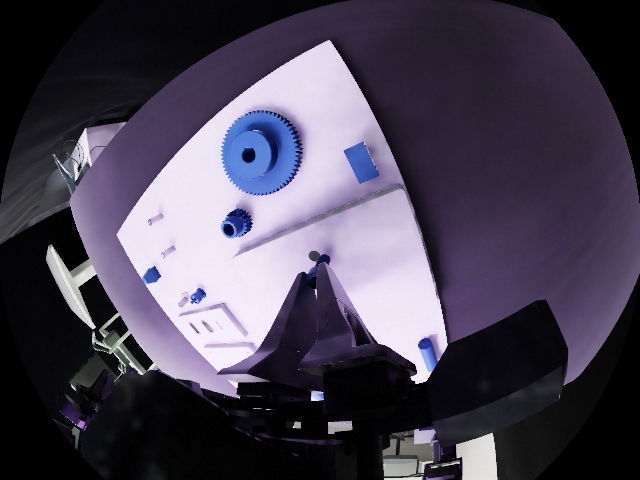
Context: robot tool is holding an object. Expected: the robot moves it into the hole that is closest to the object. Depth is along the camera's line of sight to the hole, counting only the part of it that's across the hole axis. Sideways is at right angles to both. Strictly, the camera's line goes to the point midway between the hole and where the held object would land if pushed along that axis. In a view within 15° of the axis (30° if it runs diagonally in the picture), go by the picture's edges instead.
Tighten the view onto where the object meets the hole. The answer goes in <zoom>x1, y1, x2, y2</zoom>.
<zoom>280, 210, 380, 310</zoom>
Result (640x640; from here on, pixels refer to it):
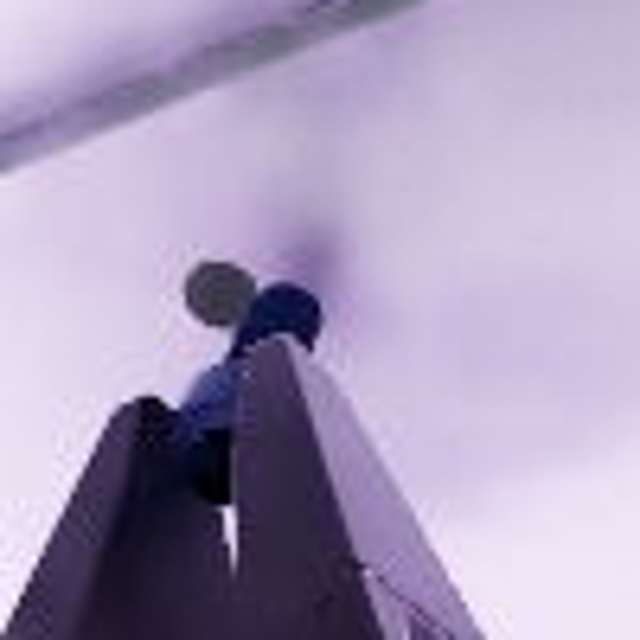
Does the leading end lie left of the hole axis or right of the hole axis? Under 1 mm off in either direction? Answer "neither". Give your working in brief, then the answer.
Leading end at [287, 313], hole at [220, 295]
Gap along the axis ≈ 2.0 mm
Pushed straight in, it lands at [290, 304]
Its miss has a component of 67.6 px right
Scale that way ≈ 8.85 px/mm
Offset = 67.6 / 8.85 = 7.6 mm
Answer: right
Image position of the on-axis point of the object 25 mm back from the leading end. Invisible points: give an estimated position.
[233, 437]
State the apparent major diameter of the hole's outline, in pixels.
79 px
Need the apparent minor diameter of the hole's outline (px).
66 px
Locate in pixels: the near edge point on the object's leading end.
[301, 284]
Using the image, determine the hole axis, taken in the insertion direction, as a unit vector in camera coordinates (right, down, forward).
[0.23, -0.42, 0.88]
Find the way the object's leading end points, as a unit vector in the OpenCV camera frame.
[0.23, -0.41, 0.89]
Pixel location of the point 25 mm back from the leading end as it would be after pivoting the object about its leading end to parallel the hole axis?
[233, 440]
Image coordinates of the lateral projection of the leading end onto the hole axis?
[216, 304]
